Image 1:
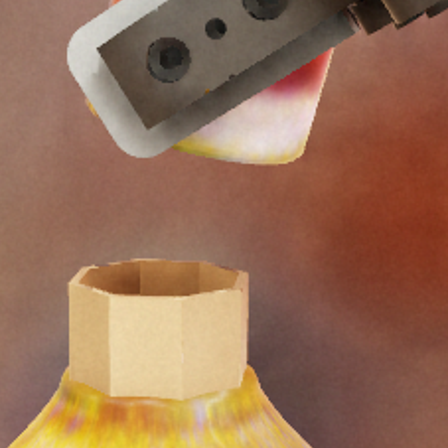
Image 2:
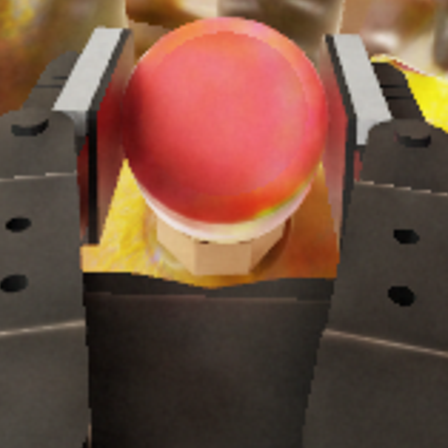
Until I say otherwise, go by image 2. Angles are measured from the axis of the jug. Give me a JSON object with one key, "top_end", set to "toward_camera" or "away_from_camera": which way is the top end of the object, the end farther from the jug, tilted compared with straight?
{"top_end": "toward_camera"}
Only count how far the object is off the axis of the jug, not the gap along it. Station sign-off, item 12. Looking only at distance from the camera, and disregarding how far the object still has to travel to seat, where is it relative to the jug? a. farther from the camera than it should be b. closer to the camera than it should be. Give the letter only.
b
